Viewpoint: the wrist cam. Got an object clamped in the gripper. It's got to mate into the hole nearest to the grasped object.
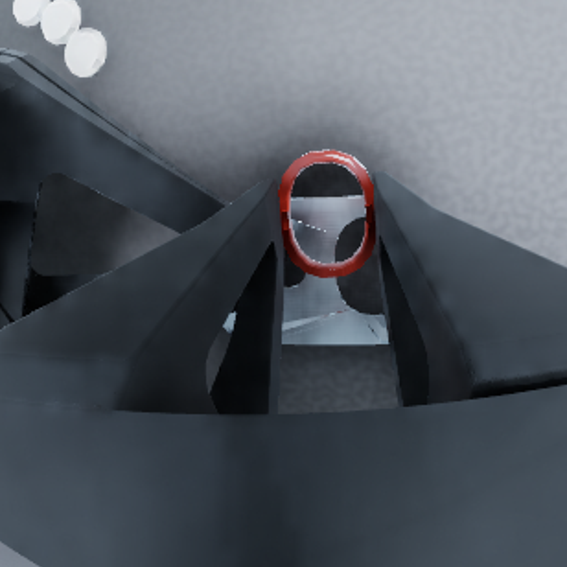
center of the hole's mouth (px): (318, 274)
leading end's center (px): (328, 212)
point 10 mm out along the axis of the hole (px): (311, 286)
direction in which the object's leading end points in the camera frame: [-0.02, -0.10, 0.99]
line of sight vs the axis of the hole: 18°
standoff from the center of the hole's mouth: 2.5 mm
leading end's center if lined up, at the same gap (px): (316, 277)
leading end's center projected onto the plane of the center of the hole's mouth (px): (329, 211)
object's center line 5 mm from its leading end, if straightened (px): (325, 216)

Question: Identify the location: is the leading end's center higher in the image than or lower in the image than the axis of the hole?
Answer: higher

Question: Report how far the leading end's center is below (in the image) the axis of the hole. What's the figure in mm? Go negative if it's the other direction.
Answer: -15.1

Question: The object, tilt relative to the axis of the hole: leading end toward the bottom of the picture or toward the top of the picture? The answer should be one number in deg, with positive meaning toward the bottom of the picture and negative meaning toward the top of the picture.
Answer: -1

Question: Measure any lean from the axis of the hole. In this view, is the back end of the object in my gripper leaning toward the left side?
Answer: No

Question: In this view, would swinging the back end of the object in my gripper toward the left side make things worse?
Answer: No
